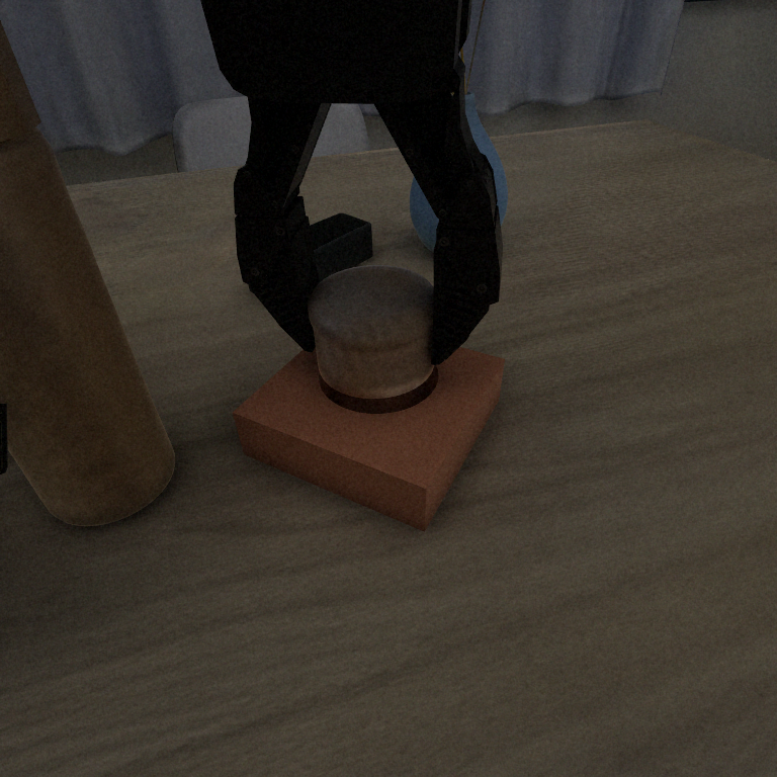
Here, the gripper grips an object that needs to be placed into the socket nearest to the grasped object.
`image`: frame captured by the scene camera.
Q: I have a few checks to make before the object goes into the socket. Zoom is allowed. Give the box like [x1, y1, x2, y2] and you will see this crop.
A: [280, 270, 480, 470]
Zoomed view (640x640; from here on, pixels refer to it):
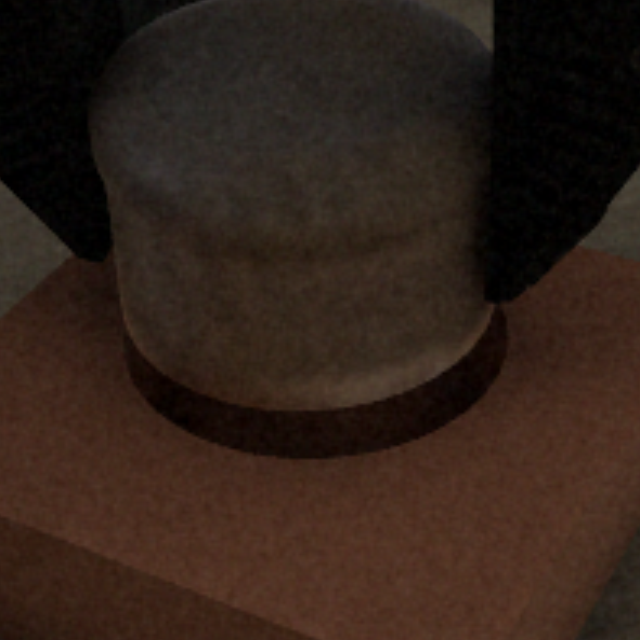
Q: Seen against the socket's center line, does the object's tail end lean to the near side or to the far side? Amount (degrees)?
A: Near side, 1°
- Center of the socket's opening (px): (315, 330)
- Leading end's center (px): (309, 292)
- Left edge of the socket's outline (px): (123, 338)
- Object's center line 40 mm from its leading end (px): (297, 91)
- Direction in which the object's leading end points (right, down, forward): [0.03, 0.76, 0.65]
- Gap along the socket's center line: 7.5 mm
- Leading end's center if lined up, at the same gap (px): (314, 296)
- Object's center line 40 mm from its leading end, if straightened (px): (300, 88)
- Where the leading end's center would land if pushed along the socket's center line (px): (311, 326)
